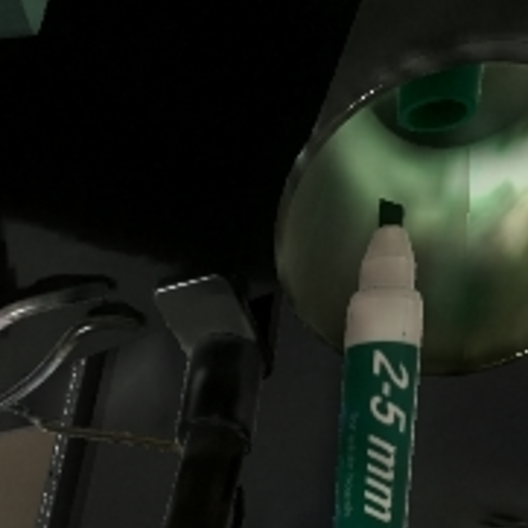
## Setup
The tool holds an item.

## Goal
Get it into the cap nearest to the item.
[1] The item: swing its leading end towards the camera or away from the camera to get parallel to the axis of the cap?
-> Towards
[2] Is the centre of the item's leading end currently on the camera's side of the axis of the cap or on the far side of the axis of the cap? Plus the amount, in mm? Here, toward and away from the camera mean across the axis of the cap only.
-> 0.1 mm to the far side
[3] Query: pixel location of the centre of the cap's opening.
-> [436, 114]
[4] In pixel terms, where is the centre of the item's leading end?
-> [389, 199]
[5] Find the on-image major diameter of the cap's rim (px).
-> 62
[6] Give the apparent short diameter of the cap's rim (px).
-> 27
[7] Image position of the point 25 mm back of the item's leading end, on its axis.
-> [381, 323]
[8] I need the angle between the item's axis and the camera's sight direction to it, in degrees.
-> 67
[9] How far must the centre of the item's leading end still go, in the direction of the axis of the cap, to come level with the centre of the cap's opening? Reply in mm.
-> 14.4 mm
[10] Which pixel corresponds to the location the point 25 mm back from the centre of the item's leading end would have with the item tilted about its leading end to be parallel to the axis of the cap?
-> [383, 326]
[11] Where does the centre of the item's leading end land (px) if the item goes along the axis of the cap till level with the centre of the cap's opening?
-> [393, 119]
